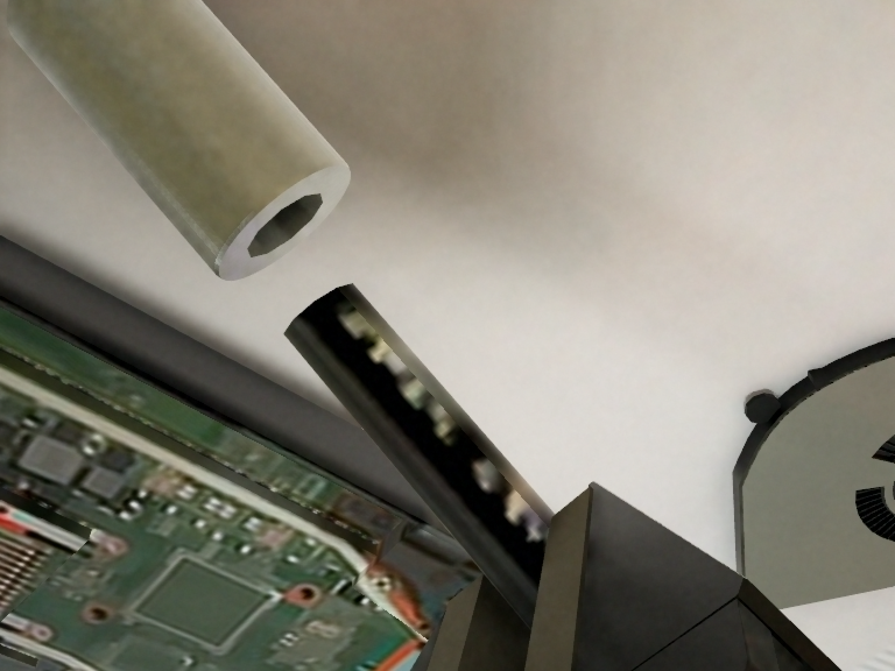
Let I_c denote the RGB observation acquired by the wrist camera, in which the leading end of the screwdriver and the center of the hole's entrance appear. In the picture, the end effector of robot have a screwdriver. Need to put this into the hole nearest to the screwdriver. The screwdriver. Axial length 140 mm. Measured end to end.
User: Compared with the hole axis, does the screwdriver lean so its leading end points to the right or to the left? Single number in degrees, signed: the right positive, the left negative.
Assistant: 0
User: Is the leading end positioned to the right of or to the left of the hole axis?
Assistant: left
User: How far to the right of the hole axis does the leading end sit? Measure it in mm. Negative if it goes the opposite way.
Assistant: -4
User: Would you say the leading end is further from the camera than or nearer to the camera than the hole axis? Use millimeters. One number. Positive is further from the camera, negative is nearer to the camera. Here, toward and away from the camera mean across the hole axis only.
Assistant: -3
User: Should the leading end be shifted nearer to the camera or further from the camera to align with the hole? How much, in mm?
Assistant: 3 mm further
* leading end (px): (318, 308)
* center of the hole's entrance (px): (286, 224)
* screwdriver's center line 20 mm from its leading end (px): (432, 440)
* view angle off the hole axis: 73°
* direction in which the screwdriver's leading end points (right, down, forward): [-0.66, -0.75, 0.09]
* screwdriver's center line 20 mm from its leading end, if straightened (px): (433, 440)
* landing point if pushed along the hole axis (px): (258, 239)
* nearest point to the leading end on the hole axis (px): (345, 291)
